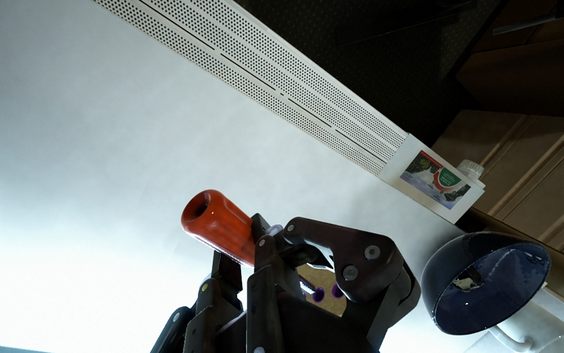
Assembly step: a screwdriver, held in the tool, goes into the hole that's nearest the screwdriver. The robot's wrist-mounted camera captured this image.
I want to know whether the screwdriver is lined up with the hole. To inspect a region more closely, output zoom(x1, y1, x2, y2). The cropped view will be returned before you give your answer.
zoom(260, 240, 360, 340)
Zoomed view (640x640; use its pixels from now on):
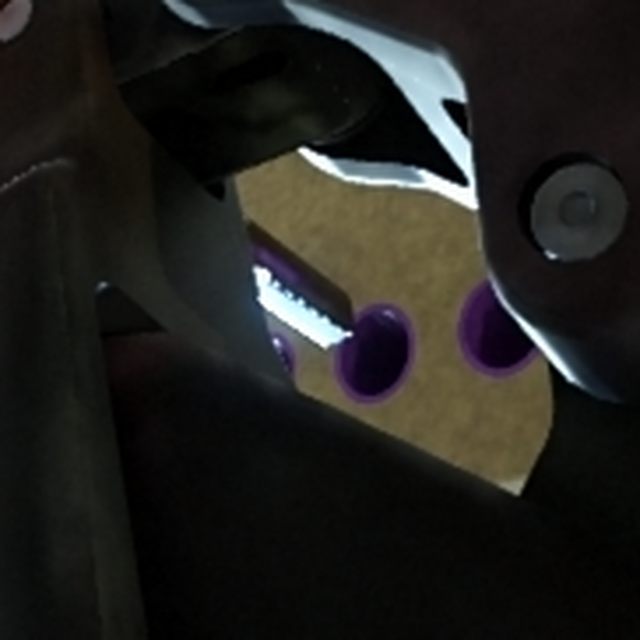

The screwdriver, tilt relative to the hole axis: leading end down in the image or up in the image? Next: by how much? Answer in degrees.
Up, 2°

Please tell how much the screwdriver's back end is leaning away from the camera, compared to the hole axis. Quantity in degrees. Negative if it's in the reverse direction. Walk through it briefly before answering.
If it were straight, the screwdriver would be seen about 42° from end-on
It's seen about 25° from end-on
Its back end leans 42 - 25 = 17° closer to the camera, so its leading end points farther from the camera
Final answer: -17

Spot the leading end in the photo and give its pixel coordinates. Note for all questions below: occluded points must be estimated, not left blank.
[352, 331]

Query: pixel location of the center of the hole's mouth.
[374, 352]

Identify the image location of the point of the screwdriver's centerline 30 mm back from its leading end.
[286, 284]

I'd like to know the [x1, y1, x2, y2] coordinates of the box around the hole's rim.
[340, 310, 409, 395]

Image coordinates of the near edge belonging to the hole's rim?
[401, 375]

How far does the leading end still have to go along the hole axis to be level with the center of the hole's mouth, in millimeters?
6.5 mm

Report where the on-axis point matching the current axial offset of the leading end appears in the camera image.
[354, 335]

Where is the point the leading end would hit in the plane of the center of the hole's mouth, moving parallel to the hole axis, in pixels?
[372, 348]

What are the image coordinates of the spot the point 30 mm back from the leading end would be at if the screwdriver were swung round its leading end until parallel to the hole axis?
[256, 249]
